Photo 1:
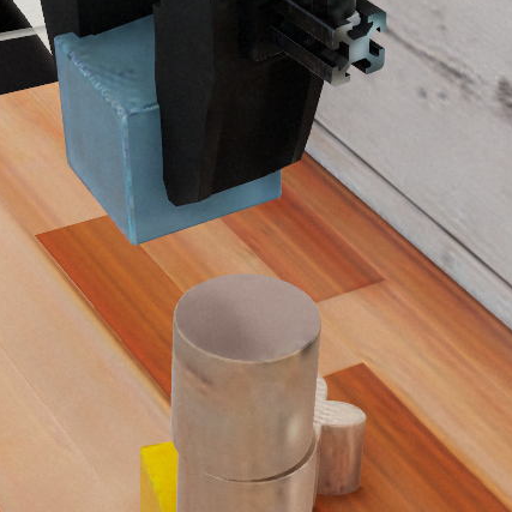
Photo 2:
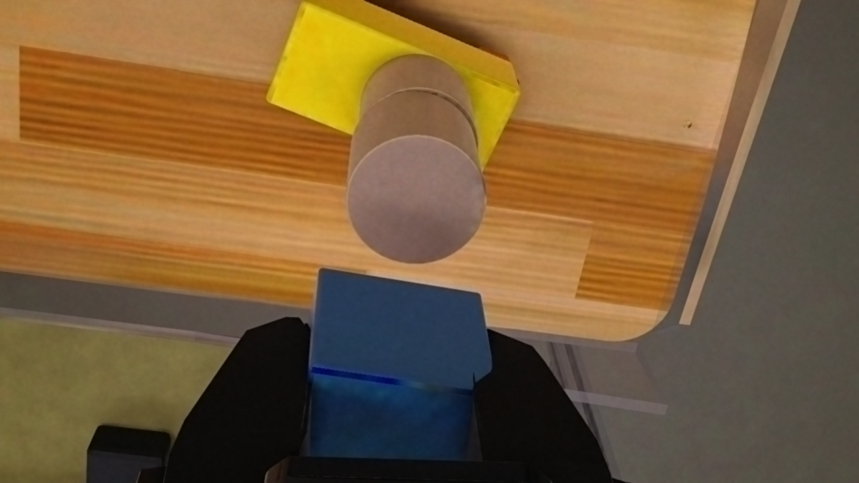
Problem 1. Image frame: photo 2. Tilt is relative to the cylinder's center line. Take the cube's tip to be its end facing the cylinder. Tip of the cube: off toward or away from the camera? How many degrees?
Toward, 4.9°
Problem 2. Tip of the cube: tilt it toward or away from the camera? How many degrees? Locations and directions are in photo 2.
Away, 4.9°
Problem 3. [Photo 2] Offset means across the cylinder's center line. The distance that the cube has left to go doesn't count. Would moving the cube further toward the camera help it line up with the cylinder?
Yes
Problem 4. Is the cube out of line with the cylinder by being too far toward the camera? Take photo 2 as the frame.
No
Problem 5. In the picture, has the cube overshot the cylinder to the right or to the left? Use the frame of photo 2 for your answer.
It has overshot to the left.
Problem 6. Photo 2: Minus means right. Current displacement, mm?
6.8 mm
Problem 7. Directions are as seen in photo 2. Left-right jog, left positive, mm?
-6.8 mm
